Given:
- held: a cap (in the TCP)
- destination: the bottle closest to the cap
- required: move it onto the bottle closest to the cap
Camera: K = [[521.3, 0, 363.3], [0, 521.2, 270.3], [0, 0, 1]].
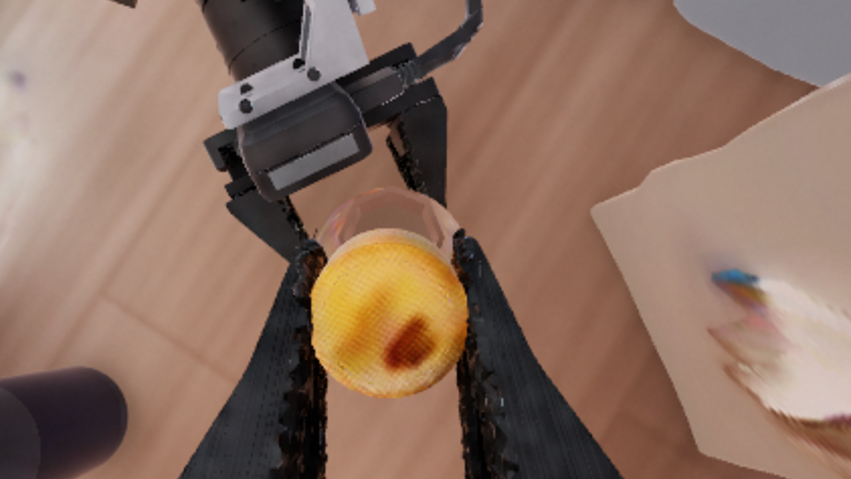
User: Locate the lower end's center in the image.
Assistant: (388, 297)

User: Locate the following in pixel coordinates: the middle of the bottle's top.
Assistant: (390, 237)

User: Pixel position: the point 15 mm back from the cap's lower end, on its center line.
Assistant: (387, 318)

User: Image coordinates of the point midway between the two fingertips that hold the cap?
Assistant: (386, 249)

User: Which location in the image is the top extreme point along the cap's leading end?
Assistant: (387, 227)

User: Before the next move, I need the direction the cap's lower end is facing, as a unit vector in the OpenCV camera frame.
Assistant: [0.06, -0.22, 0.97]

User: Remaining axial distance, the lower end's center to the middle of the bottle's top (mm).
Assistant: Unclear when looking along the axis: roughly 1 to 15 mm. A look from the side would settle it.

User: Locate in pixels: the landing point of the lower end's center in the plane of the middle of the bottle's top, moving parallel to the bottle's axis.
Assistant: (388, 298)

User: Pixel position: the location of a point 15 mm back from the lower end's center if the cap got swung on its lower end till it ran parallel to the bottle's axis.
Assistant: (388, 295)

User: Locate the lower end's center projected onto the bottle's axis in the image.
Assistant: (390, 230)

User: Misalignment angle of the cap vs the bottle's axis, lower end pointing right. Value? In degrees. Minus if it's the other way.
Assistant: 0.5

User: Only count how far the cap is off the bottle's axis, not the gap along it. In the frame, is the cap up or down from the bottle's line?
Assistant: It's down from the line in the frame.

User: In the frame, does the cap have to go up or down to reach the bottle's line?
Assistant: It has to go up in the frame.

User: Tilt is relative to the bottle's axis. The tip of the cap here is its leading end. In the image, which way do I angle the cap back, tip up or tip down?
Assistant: Tip down

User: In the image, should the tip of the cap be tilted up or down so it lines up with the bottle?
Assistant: down

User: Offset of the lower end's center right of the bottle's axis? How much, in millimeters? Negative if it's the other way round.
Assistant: -1
